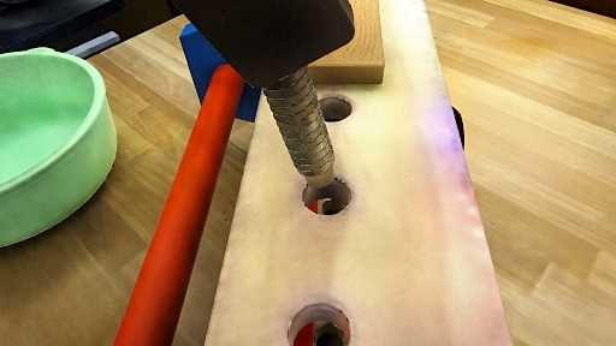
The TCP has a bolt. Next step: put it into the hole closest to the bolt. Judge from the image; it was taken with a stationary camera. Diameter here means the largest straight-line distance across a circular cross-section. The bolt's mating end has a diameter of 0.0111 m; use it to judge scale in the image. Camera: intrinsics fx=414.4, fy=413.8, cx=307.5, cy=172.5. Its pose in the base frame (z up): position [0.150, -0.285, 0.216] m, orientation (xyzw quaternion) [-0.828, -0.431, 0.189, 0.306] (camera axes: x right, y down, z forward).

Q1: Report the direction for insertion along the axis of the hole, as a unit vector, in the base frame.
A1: [0.00, 0.00, -1.00]
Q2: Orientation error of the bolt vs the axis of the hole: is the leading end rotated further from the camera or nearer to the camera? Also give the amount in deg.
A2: 1° further
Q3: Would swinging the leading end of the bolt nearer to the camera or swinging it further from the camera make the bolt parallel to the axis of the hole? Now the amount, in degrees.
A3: 1° nearer
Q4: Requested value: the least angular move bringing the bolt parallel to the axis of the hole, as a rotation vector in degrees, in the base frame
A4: [-10, 6, 0]
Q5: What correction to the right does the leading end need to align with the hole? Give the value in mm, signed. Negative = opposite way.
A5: 1.5
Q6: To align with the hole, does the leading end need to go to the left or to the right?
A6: right
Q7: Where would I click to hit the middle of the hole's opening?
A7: (326, 195)
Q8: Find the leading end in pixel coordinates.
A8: (320, 177)
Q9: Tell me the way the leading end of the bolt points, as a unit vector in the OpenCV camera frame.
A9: [0.25, 0.64, 0.73]
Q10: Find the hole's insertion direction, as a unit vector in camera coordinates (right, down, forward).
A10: [0.05, 0.67, 0.74]
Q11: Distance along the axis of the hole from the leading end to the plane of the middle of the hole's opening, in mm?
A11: 7.5 mm
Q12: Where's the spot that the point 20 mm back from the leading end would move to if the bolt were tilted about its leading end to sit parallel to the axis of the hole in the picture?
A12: (318, 124)
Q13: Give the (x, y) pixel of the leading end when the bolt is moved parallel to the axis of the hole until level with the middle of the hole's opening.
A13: (321, 194)
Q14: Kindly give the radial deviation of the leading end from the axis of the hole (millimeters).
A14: 1.5
